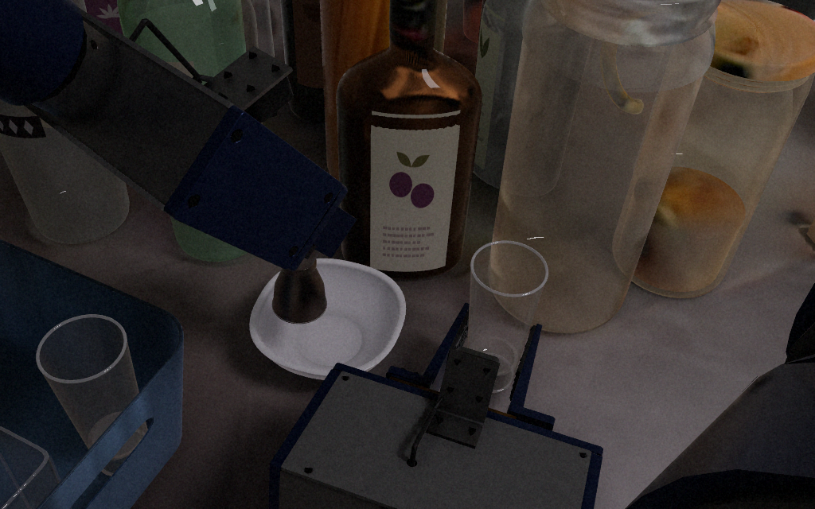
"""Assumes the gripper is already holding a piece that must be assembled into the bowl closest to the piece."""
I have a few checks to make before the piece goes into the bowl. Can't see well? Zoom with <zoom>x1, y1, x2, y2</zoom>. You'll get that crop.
<zoom>130, 129, 510, 509</zoom>
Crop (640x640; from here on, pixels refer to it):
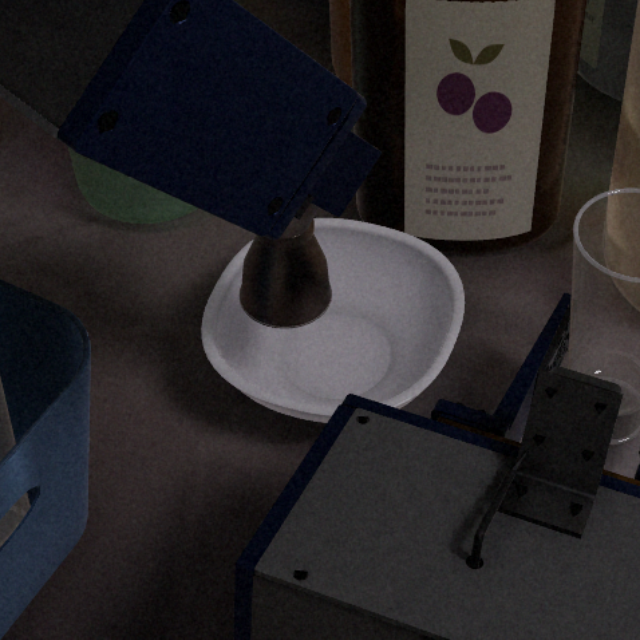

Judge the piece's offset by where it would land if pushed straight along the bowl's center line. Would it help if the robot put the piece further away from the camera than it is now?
Yes

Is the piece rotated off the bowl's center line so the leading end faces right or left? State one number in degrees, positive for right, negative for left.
-3

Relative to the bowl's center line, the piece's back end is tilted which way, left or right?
Right

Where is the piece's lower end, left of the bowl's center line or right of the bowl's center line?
Left

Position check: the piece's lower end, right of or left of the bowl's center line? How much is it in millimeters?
18.5 mm left
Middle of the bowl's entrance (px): (334, 308)
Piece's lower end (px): (285, 294)
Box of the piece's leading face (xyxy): [239, 261, 332, 329]
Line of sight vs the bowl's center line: 41°
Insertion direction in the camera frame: [-0.04, 0.71, 0.70]
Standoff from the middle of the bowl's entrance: 24.2 mm
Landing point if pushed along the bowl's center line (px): (289, 335)
